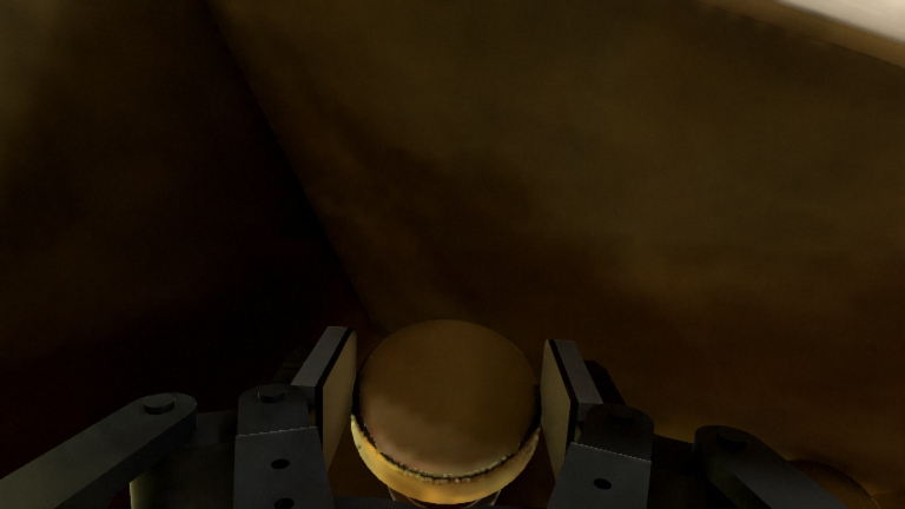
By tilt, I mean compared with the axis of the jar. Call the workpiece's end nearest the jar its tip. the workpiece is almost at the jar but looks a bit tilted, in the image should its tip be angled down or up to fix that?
its tip should be angled up.

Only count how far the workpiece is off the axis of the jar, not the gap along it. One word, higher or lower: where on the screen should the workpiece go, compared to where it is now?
higher

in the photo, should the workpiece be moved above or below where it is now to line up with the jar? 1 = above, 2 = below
1
